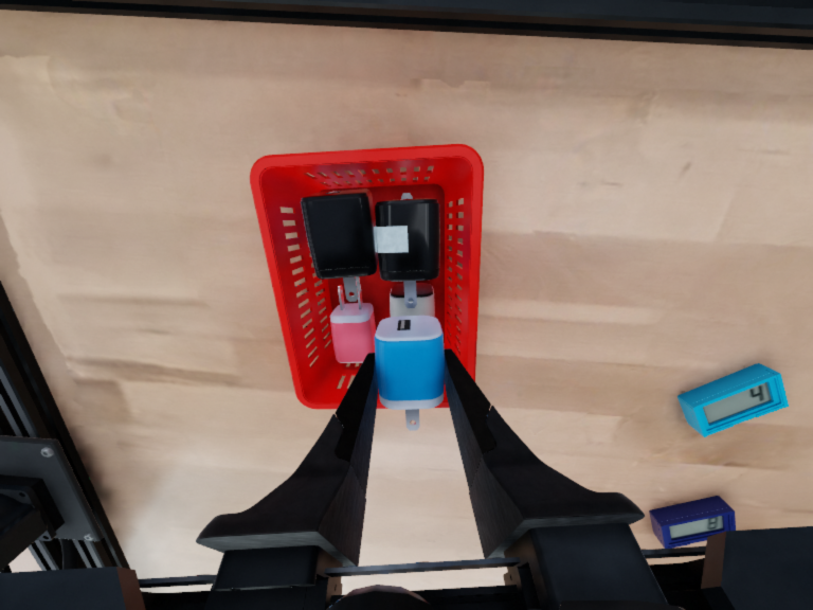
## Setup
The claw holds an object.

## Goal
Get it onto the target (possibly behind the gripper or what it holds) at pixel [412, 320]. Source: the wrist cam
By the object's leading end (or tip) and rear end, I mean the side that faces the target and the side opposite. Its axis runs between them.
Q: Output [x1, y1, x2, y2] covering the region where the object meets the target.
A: [320, 260, 480, 420]
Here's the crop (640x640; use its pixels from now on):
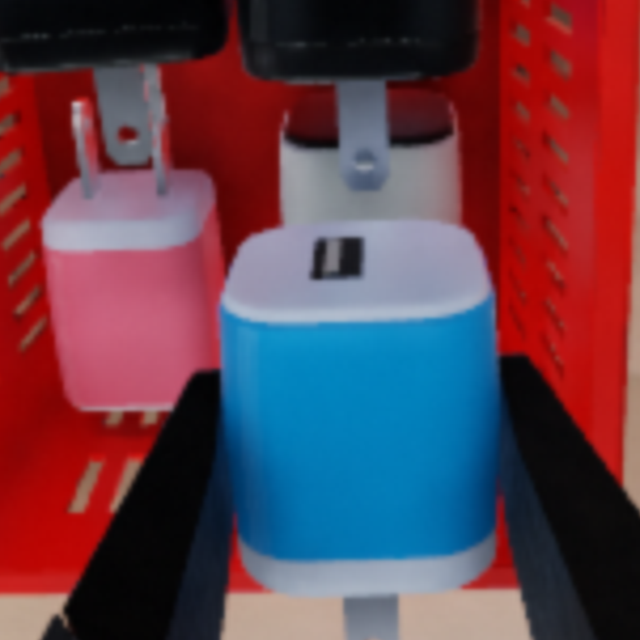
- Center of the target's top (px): x=370, y=239
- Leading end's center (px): x=363, y=338
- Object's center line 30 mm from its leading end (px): x=361, y=461
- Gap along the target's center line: 33.4 mm
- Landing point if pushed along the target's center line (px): x=368, y=237
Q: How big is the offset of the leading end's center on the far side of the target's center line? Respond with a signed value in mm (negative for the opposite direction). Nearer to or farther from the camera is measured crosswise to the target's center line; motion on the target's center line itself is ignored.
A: -0.3
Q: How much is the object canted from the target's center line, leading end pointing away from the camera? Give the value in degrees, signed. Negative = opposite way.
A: 3
